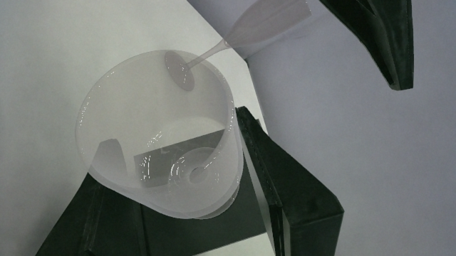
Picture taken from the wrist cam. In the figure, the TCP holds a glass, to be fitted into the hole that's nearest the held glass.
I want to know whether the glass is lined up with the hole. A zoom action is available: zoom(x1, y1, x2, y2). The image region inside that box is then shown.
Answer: zoom(40, 36, 260, 256)
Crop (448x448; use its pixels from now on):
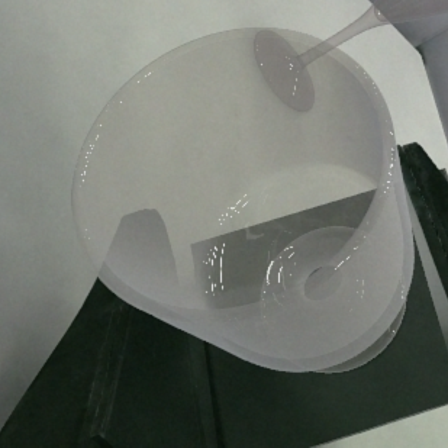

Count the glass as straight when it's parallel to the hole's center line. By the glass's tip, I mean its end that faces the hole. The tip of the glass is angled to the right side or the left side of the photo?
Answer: It is angled to the right side.

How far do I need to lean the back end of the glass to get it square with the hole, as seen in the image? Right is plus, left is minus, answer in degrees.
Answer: 3°

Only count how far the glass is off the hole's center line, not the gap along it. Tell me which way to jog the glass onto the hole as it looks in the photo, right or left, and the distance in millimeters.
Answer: Left, 2.0 millimeters

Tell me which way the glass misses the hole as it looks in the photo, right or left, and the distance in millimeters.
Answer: Right, 2.0 millimeters

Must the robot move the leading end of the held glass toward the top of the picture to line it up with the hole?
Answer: Yes

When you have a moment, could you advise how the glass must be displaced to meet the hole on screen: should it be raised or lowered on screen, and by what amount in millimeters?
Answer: Raised, 3.0 mm

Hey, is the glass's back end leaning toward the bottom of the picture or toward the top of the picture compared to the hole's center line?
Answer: Up

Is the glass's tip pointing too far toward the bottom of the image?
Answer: Yes

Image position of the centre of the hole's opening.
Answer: (334, 298)

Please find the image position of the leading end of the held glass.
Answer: (333, 297)

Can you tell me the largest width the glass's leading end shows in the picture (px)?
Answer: 148 px

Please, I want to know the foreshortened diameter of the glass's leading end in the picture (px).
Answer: 138 px

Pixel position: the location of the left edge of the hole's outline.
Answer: (265, 299)

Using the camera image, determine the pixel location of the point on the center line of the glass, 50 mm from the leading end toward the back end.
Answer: (302, 255)

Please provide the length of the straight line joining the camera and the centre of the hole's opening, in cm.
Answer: 24.3 cm

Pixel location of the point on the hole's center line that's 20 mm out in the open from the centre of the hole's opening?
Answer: (327, 287)

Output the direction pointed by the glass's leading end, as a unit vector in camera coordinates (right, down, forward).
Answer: [0.11, 0.43, 0.90]

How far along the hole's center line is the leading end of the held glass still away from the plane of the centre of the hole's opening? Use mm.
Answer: Hard to tell from nearly end-on: probably 13 to 38 mm. A side view would help.

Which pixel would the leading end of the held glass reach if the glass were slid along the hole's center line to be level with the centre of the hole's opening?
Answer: (339, 306)
